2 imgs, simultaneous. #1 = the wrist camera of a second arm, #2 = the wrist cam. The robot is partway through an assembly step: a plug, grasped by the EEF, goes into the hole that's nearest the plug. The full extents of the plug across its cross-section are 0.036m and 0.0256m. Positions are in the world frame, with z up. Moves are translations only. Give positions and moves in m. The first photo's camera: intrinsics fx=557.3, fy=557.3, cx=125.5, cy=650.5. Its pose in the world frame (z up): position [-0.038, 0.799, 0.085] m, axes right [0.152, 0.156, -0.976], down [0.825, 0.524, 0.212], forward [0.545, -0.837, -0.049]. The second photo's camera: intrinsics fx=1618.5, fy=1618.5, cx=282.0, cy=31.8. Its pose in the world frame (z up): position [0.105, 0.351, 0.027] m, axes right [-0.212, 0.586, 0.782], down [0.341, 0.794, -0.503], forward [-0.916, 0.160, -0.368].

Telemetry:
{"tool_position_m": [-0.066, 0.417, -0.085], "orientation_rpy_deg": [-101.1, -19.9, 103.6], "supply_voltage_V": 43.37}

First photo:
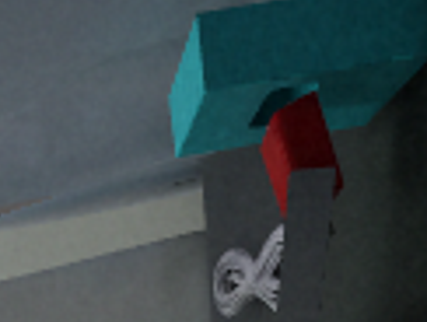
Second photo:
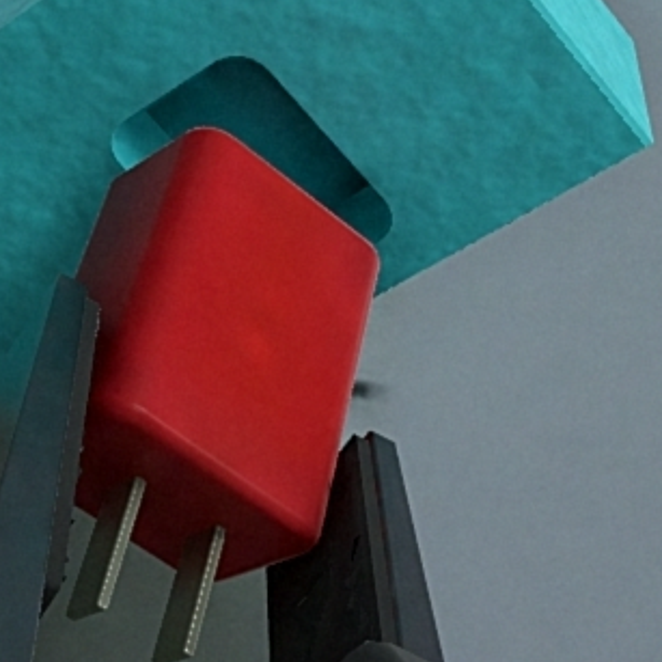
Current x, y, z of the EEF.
[-0.066, 0.417, -0.085]
